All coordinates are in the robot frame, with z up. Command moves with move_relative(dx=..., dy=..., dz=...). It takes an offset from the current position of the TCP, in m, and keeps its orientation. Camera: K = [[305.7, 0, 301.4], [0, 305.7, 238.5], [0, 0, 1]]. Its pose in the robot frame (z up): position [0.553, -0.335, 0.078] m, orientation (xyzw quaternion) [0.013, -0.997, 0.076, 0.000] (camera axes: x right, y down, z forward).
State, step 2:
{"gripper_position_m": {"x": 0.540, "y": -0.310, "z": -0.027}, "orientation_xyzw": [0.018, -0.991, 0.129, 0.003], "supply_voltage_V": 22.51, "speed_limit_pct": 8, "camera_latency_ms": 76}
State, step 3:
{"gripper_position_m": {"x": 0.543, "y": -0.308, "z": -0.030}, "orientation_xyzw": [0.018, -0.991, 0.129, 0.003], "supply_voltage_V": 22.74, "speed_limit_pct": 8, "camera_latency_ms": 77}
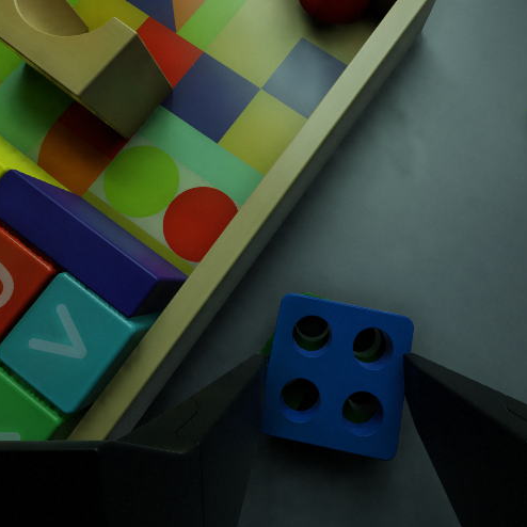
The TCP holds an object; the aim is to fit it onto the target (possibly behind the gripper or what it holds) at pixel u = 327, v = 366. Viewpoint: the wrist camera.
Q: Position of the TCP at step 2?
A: {"x": 0.540, "y": -0.310, "z": -0.027}
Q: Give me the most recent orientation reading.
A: [0.018, -0.991, 0.129, 0.003]
